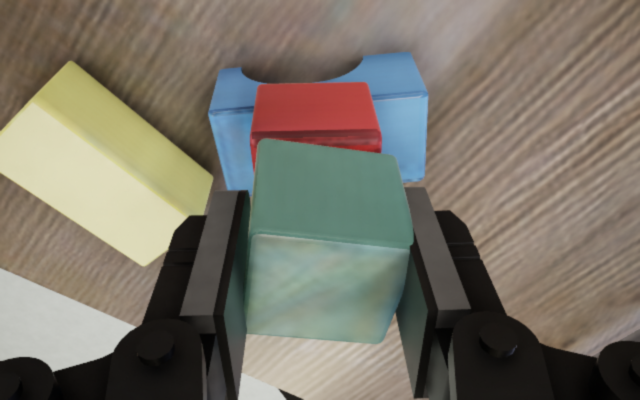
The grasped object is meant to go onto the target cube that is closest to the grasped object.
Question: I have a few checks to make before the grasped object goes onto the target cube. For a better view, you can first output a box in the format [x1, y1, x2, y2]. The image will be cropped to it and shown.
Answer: [190, 40, 460, 310]
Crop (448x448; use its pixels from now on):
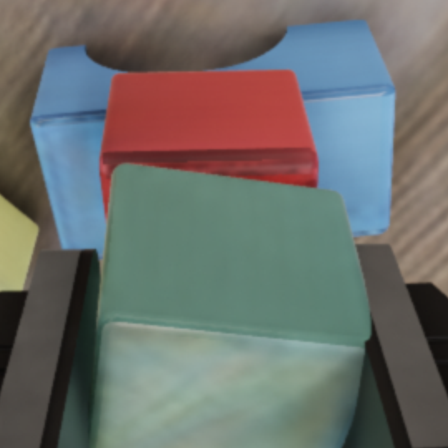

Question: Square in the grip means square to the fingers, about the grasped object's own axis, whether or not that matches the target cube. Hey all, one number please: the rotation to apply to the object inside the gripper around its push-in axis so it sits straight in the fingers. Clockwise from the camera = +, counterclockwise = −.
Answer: -10°

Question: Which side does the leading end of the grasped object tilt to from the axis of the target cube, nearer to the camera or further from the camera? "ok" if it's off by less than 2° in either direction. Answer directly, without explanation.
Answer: nearer

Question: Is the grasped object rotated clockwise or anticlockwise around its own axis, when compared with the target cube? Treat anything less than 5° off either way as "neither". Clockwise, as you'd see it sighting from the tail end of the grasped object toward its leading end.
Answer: clockwise

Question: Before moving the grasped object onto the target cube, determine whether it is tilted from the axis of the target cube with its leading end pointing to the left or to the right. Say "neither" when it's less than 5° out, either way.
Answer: neither

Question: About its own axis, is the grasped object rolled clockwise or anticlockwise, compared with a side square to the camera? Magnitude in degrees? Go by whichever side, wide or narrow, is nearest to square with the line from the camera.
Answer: 12° clockwise
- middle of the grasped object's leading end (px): (213, 260)
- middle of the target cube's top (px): (212, 253)
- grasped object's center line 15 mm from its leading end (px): (216, 336)
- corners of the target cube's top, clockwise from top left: (97, 167), (323, 162), (312, 327), (115, 332)
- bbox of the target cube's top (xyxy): [97, 162, 323, 332]
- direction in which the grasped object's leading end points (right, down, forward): [-0.03, -0.64, 0.77]
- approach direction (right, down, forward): [-0.02, -0.59, 0.81]
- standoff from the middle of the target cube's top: 1.3 mm
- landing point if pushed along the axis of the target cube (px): (213, 254)
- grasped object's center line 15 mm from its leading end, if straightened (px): (216, 330)
